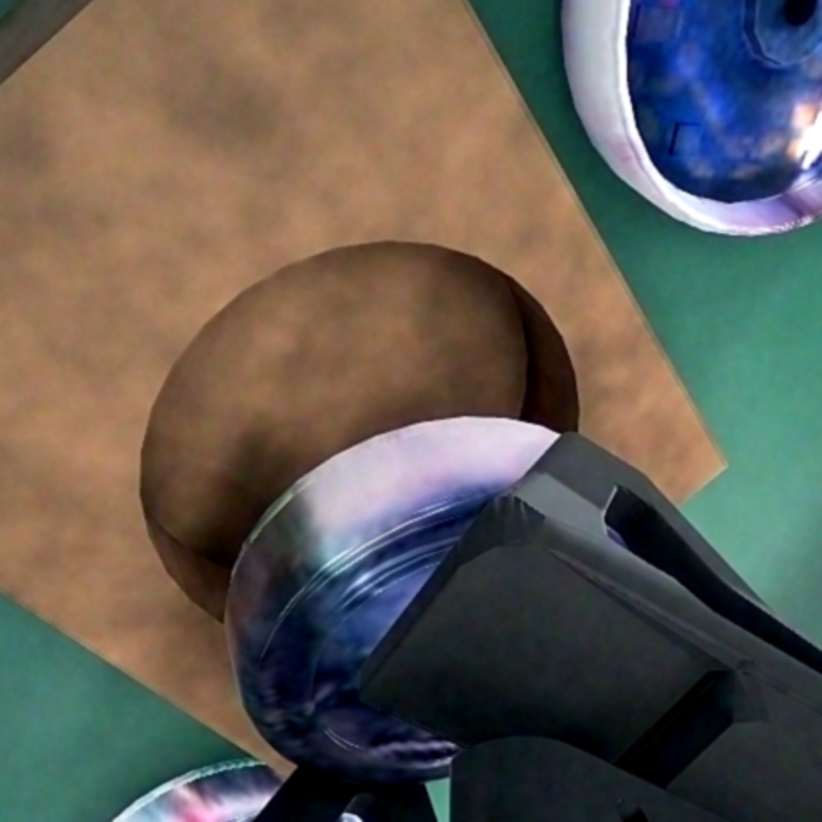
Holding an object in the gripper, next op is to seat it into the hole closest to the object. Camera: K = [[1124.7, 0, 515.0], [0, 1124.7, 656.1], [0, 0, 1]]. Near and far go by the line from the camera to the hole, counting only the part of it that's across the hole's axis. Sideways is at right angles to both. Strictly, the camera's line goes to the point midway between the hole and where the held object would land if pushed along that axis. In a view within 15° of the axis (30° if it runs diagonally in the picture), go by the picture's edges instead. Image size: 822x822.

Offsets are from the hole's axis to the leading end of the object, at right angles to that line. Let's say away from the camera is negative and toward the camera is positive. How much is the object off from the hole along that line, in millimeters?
-16.8 mm

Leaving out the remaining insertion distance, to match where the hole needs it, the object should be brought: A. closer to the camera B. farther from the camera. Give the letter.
A

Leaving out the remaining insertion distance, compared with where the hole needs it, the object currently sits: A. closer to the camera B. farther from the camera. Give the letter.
B

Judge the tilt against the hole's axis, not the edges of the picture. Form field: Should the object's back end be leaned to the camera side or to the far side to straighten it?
The back end should be leaned 6° to the camera side.

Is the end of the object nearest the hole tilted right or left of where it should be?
right
